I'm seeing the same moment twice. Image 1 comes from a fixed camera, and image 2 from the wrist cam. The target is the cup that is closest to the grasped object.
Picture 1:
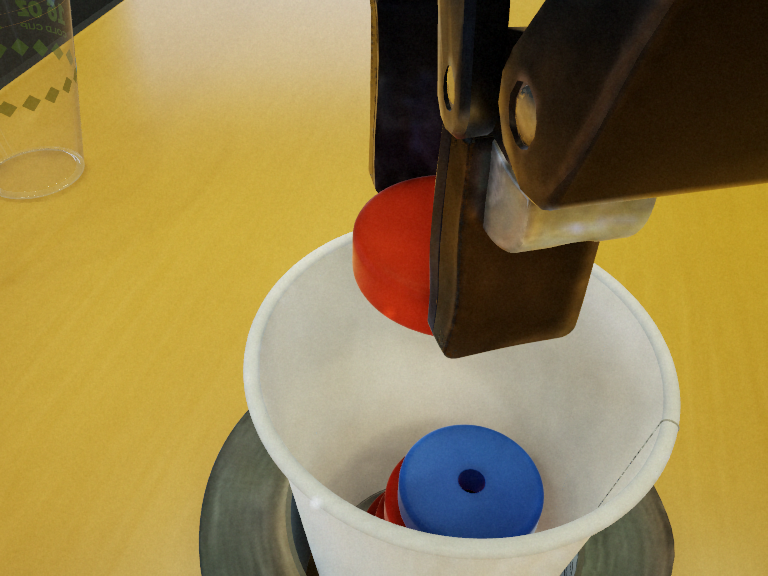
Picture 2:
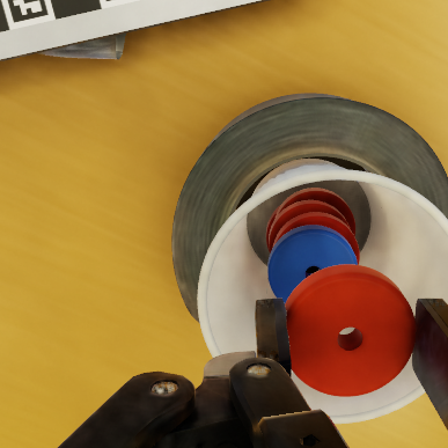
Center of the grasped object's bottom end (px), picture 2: (344, 323)
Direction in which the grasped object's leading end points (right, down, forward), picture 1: [-0.03, 0.75, 0.66]
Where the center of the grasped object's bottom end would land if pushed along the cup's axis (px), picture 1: (442, 353)
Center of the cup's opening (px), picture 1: (461, 346)
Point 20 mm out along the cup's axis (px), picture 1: (473, 274)
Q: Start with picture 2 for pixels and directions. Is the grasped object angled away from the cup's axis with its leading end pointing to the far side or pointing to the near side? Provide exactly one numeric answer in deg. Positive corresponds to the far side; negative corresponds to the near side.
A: -1
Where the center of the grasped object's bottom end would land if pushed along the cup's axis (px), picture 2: (333, 293)
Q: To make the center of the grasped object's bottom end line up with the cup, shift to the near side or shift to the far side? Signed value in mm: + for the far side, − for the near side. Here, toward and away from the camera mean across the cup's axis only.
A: 4.6
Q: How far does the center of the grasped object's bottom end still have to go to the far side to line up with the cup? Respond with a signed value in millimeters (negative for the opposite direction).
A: 4.6
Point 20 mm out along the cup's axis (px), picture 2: (345, 333)
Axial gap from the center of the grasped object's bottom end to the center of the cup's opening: 22.3 mm
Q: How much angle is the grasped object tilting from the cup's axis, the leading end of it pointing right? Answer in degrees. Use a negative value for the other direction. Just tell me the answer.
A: -1
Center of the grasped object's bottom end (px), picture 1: (453, 271)
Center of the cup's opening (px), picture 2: (336, 306)
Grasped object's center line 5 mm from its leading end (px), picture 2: (347, 331)
